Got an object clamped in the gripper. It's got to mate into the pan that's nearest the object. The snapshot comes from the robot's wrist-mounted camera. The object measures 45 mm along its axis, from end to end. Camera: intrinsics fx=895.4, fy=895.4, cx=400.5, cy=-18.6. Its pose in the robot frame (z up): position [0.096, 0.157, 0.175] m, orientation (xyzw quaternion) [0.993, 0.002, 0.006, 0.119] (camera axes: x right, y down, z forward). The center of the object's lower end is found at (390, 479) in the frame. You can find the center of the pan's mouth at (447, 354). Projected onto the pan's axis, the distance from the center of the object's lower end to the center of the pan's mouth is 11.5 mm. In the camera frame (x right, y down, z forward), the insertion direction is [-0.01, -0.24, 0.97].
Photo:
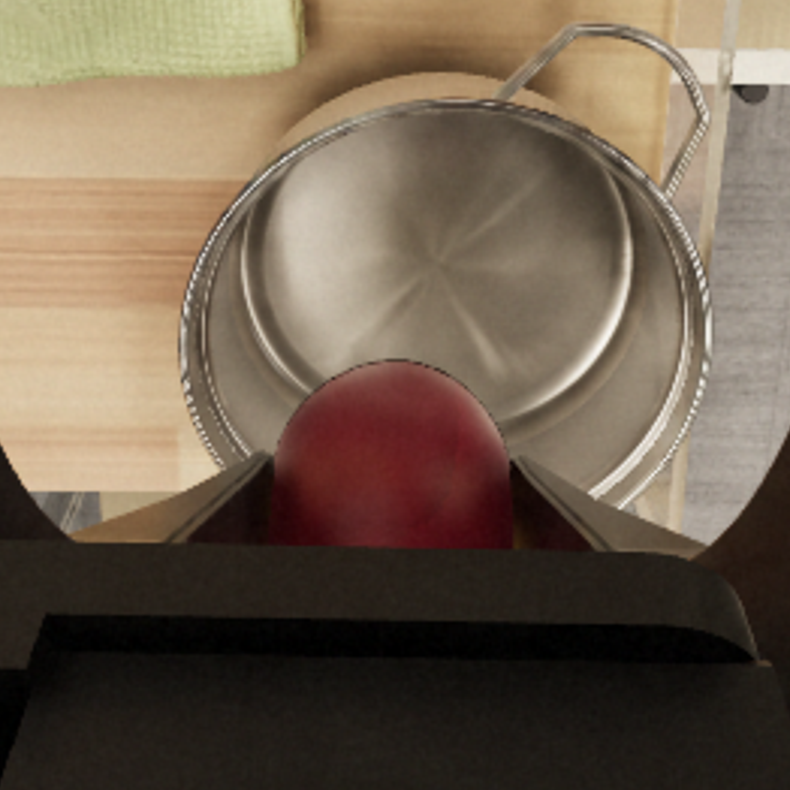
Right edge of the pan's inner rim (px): (708, 342)
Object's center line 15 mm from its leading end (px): (388, 533)
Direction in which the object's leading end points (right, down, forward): [0.00, -0.01, 1.00]
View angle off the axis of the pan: 36.4°
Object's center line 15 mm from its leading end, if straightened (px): (389, 553)
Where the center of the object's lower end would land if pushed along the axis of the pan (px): (390, 432)

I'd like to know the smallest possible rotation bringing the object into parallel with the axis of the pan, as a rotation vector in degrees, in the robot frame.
[13, 1, 0]

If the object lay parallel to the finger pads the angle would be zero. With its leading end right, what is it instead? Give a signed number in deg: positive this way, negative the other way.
-0.1

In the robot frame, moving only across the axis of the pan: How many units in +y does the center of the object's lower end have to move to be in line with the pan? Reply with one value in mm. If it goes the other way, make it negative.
+16.6

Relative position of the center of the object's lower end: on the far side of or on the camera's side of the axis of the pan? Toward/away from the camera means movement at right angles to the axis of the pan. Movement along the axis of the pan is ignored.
Far side

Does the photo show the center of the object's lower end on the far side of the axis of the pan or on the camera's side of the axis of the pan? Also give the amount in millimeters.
Far side, 16.1 mm

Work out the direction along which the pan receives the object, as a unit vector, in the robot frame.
[0.00, 0.00, -1.00]

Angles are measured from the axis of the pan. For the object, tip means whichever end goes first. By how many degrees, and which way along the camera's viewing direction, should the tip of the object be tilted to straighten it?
13.2° toward the camera

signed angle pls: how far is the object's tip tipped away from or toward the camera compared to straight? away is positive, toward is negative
+13.2°
